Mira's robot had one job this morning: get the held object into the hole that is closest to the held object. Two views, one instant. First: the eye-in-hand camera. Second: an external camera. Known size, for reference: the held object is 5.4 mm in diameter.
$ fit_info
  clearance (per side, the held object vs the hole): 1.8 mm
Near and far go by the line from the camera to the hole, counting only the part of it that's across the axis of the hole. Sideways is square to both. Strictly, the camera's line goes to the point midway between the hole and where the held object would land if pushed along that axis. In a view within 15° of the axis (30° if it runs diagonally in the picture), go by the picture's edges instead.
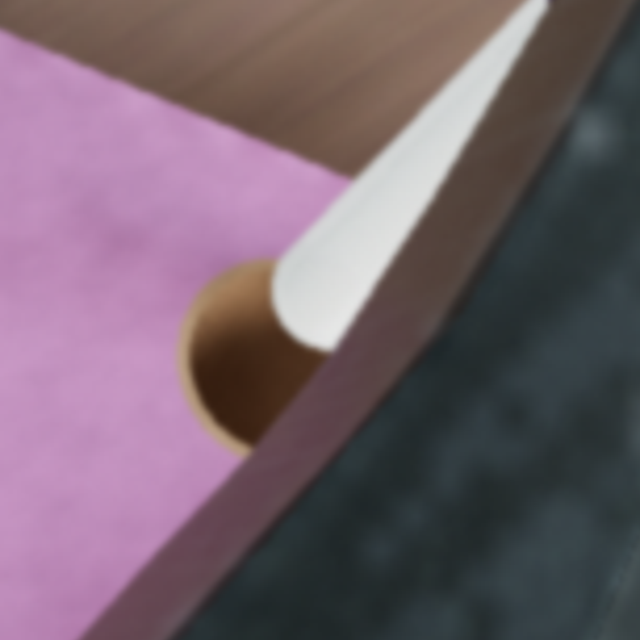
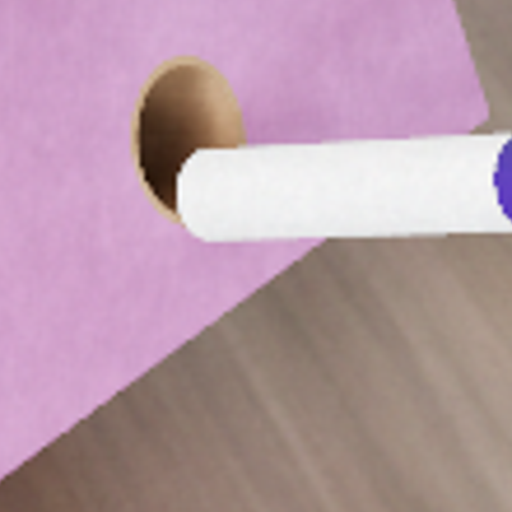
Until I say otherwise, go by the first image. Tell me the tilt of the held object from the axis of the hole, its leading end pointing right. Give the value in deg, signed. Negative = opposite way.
-5
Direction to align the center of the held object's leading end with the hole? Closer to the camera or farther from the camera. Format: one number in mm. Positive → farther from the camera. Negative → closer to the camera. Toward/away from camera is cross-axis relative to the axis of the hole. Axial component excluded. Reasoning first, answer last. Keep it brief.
The first image: leading end at (323, 293), hole at (282, 359)
The second image: leading end at (210, 195), hole at (188, 140)
Let g be the gap along the axis, d the offset away from the first image's camera, and s the offset to the right in the first image
s ≈ -0.3 mm
In the first image it looks 3.3 mm out along the axis: 0.57 g + 0.82 d = 3.3
In the second image it looks 1.1 mm out along the axis: 0.74 g + 0.06 d - 0.68 s = 1.1
Solving: g = 0.9 mm, d = 3.4 mm
Answer: -3.4
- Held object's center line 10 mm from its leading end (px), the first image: (423, 193)
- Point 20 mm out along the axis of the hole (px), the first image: (462, 121)
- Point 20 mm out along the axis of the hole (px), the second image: (447, 126)
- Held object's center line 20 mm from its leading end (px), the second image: (449, 184)
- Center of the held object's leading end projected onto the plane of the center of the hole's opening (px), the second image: (198, 195)
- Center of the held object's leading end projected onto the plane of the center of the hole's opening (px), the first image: (315, 304)
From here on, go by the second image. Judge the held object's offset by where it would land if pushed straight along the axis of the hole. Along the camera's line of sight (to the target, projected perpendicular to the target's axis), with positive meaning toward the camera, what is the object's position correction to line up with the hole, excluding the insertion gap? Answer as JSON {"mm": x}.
{"mm": 0.6}
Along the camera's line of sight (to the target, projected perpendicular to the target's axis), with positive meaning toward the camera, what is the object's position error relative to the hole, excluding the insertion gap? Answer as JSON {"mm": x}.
{"mm": -0.6}
